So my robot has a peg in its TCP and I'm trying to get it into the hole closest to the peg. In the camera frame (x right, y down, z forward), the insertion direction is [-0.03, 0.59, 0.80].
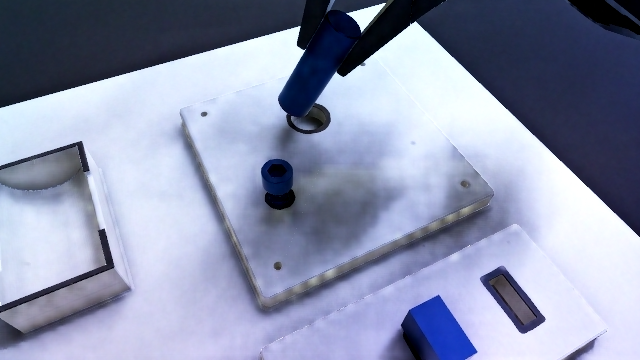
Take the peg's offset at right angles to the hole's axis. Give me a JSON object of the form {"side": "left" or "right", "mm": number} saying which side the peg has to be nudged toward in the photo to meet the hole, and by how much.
{"side": "right", "mm": 7.3}
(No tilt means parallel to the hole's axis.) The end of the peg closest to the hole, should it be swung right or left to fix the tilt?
It should be swung right.
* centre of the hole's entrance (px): (308, 117)
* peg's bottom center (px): (293, 104)
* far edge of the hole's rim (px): (308, 105)
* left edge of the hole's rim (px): (290, 117)
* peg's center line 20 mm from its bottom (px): (311, 75)
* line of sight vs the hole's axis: 44 degrees
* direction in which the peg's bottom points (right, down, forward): [-0.46, 0.53, 0.72]
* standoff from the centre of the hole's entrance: 9.4 mm
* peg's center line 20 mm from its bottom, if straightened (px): (292, 71)
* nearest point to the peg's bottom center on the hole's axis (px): (308, 103)
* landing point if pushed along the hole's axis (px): (293, 118)
